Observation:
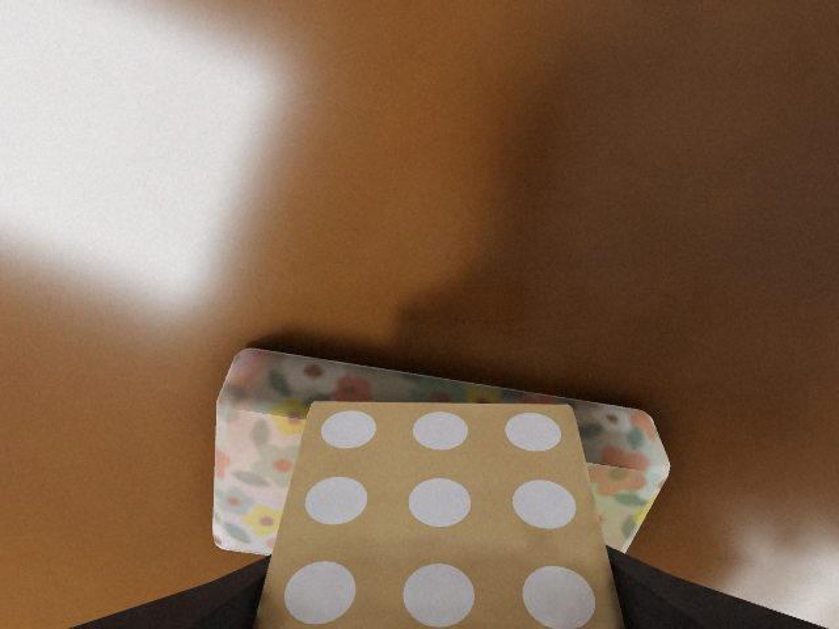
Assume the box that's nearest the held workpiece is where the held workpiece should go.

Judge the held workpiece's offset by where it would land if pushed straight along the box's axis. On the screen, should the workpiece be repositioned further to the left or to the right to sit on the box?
It should be repositioned further to the left.

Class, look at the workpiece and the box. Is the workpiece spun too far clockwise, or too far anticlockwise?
anticlockwise

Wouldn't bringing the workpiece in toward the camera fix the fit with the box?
No

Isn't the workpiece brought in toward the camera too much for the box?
Yes
